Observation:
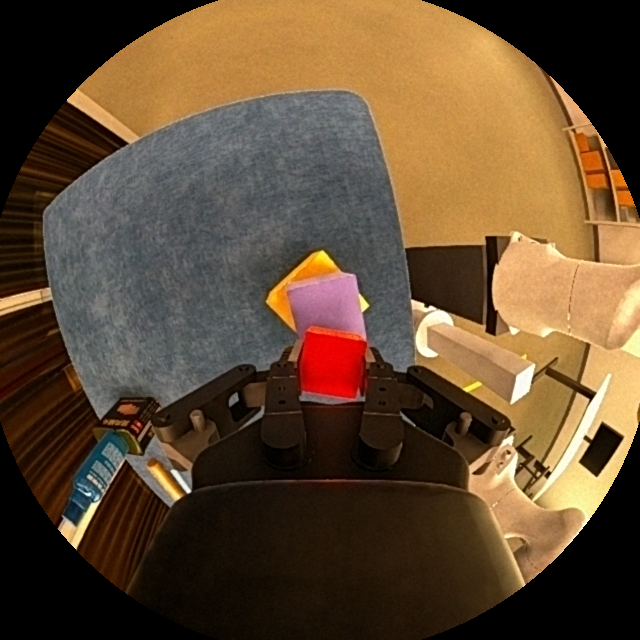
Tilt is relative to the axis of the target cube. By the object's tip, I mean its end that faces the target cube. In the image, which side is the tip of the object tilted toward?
Right

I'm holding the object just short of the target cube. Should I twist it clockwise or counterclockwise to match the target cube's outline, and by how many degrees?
Counterclockwise, 22 degrees.

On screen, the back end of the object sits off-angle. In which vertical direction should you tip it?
Down

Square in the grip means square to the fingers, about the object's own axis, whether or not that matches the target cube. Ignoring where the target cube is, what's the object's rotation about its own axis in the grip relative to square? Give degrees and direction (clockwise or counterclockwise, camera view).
9° clockwise

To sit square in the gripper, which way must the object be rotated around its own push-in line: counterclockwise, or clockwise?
It must be rotated counterclockwise, by 9 degrees.

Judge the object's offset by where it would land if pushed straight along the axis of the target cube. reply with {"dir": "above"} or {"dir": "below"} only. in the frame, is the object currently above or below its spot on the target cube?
{"dir": "below"}
